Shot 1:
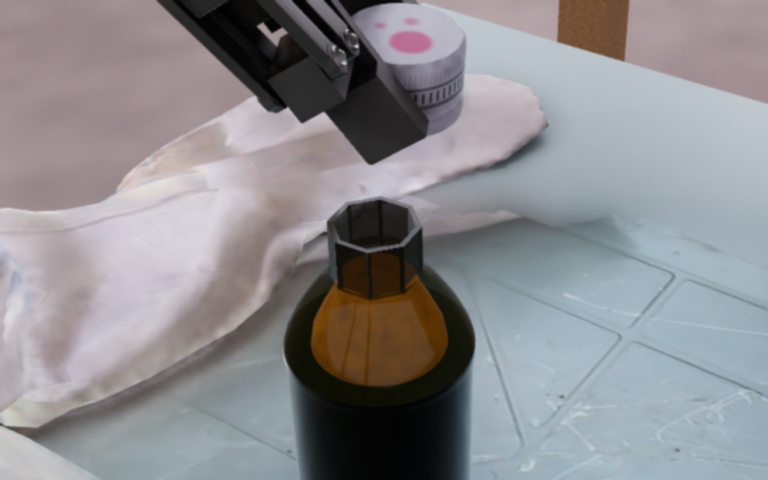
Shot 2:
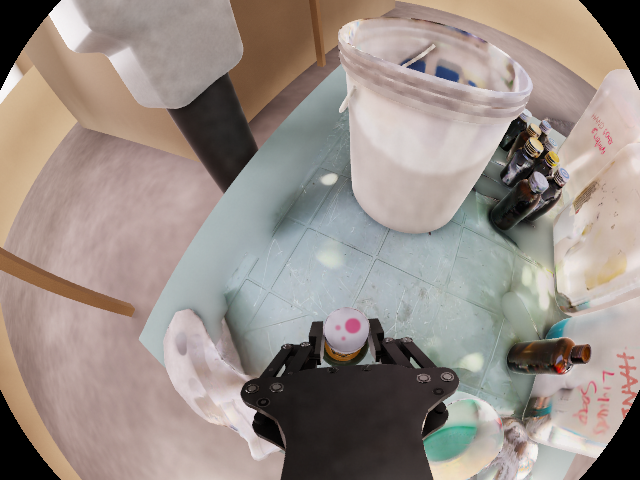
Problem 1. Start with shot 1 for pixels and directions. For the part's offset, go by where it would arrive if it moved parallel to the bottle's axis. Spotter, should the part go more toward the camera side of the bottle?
No
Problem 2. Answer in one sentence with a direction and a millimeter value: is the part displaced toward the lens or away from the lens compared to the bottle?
It is displaced 2.9 mm toward the lens.
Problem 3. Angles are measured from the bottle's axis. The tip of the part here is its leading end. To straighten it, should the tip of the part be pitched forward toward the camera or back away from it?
The tip should be pitched forward toward the camera.
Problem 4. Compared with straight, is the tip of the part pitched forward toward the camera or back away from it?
The tip is pitched back away from the camera.
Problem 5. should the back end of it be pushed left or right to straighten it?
left
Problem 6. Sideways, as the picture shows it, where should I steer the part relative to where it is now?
Further left
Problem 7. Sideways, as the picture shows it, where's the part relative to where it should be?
Too far right
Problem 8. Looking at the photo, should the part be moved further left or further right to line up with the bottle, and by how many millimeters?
Further left, 7.1 mm
